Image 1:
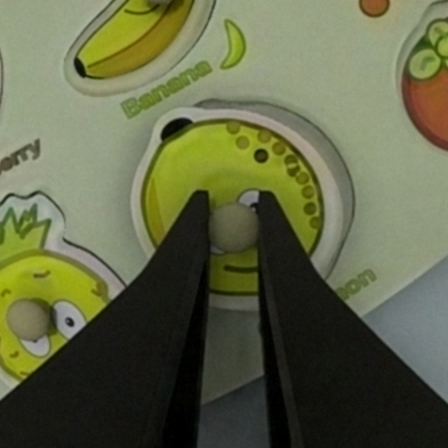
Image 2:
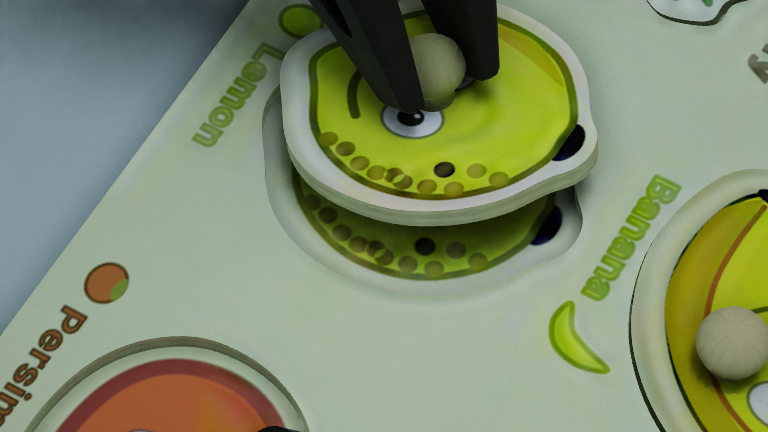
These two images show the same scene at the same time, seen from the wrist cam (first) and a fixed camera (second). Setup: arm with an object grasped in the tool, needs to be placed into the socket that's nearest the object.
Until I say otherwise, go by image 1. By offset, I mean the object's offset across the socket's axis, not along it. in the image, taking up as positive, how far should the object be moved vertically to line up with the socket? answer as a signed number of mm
+3.2 mm

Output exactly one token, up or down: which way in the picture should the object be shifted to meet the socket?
up

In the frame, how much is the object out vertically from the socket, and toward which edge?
3.2 mm, toward the bottom edge

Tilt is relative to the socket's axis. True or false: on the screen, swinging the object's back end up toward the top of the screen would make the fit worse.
False

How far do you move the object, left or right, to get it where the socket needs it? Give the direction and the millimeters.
5.0 mm right
